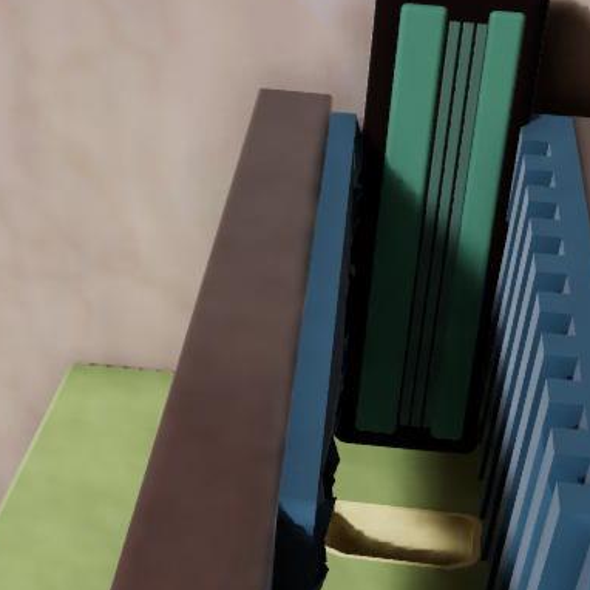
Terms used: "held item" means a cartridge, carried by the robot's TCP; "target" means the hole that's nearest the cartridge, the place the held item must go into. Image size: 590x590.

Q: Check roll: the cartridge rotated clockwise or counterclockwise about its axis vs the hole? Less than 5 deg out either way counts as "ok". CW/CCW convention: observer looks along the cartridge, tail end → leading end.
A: Counterclockwise
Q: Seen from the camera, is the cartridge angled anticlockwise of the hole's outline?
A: Yes
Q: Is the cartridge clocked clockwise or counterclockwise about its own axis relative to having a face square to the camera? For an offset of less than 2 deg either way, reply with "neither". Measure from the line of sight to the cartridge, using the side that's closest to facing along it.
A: Counterclockwise
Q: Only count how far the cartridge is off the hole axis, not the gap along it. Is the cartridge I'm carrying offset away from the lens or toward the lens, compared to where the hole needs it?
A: It's offset away from the lens.
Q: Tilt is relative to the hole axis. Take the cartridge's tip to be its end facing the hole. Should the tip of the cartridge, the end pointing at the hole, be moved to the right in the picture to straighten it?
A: Yes
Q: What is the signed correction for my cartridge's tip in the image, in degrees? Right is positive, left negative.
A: 5°
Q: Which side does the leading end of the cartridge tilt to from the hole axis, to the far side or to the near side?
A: Near side
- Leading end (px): (403, 440)
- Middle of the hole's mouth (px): (396, 534)
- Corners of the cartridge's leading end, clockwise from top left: (332, 419), (474, 433), (477, 461), (330, 447)
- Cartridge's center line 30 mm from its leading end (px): (447, 106)
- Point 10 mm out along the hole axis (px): (398, 456)
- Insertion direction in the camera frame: [0.05, 0.79, 0.62]
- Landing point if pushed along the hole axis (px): (402, 512)
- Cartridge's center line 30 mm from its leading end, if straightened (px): (410, 142)
